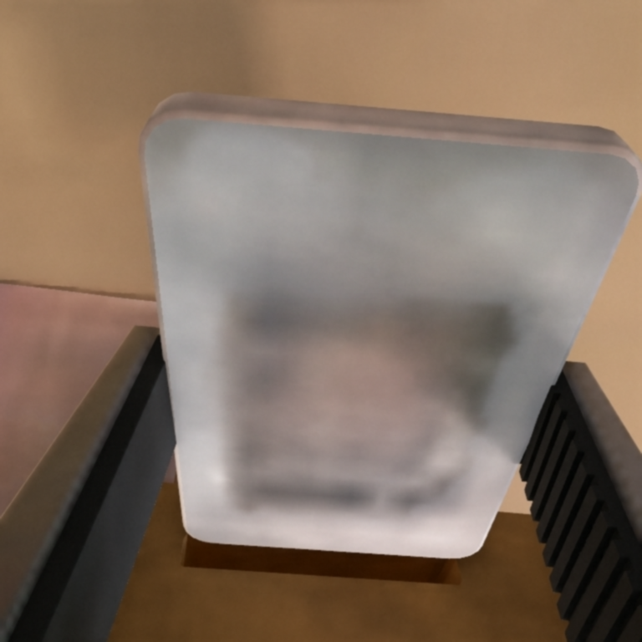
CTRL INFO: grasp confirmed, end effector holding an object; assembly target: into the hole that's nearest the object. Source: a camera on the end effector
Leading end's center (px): [331, 535]
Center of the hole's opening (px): [325, 557]
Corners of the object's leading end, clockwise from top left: [200, 510], [461, 527], [467, 561], [194, 543]
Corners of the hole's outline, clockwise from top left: [185, 528], [453, 548], [463, 585], [179, 566]
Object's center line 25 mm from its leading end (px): [342, 463]
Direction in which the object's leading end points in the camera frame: [-0.08, 0.77, 0.63]
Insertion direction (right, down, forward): [-0.20, 0.80, 0.56]
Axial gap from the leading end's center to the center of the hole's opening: 8.0 mm
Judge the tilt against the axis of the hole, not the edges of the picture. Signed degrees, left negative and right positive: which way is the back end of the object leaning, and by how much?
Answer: -5°
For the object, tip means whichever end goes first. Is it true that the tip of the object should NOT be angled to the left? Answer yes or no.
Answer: no
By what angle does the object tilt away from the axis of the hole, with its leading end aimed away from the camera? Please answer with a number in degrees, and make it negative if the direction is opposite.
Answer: 6
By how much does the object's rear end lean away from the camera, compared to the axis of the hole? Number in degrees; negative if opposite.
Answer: -6
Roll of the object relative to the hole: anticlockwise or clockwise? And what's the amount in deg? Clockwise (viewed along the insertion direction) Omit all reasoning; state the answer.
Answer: 4° clockwise
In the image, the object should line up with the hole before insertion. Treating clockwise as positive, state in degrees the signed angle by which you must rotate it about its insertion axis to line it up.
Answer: -4°
